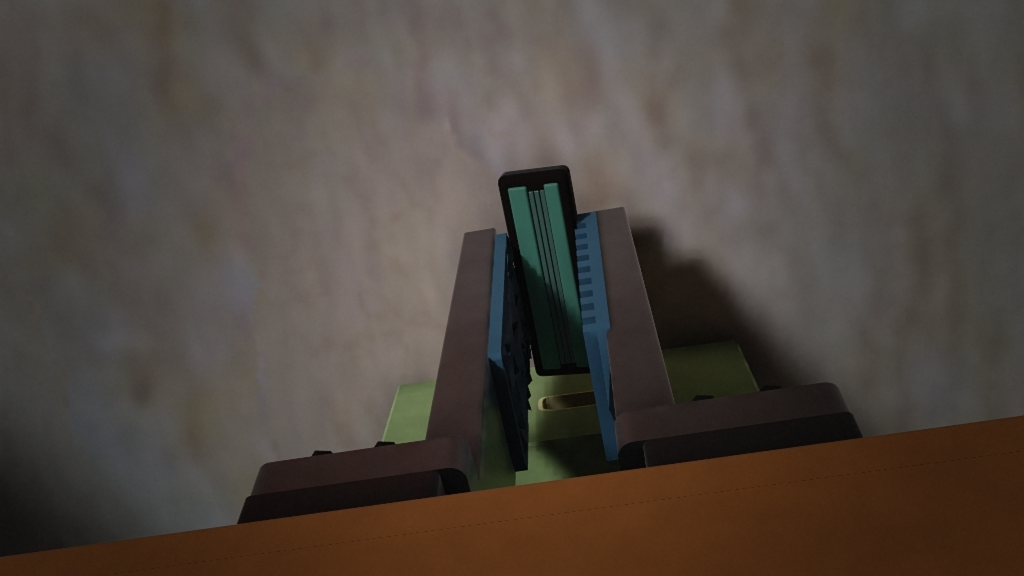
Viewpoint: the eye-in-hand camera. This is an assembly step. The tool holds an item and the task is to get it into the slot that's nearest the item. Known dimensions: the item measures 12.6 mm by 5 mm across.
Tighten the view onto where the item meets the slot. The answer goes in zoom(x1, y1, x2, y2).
zoom(380, 60, 790, 470)
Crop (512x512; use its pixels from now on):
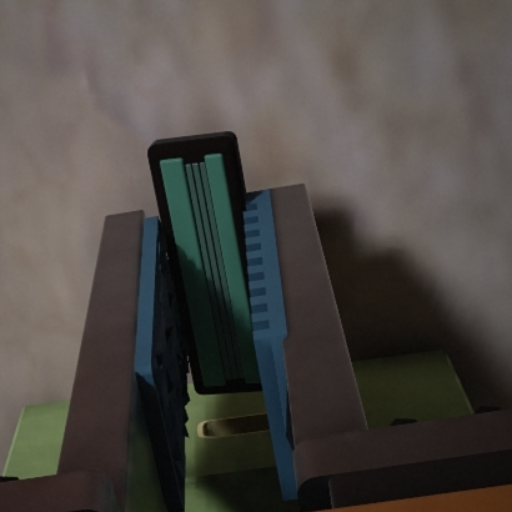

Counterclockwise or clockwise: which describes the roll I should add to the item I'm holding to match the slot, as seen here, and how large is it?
Counterclockwise, 10.9°.

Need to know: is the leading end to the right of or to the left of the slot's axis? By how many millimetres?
Left, 1 mm

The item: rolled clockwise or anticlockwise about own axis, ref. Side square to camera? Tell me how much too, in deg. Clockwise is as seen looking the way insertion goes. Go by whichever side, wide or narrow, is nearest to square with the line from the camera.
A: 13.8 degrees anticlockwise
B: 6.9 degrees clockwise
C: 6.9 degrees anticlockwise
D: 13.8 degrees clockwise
D

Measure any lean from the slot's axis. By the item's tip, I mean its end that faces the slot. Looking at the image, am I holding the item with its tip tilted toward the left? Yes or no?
No

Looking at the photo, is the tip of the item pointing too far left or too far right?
It's pointing too far right.

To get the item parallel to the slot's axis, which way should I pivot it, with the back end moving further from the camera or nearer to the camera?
Further

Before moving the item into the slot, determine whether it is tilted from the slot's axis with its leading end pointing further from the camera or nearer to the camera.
Further

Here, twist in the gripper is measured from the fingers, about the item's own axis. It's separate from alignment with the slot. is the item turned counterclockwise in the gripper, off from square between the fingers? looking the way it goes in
no

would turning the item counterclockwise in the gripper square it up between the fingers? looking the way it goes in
yes

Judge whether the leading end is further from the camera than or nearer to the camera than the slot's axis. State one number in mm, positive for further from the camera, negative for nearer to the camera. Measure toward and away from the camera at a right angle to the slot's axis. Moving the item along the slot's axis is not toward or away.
-2

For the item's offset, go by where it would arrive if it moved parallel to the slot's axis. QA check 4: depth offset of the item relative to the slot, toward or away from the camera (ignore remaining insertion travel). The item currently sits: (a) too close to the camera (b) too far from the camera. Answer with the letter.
a
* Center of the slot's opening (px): [246, 424]
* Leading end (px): [237, 388]
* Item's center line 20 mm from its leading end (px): [214, 268]

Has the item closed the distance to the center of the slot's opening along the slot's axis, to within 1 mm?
No
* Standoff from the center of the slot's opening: 7 mm
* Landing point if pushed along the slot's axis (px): [243, 430]
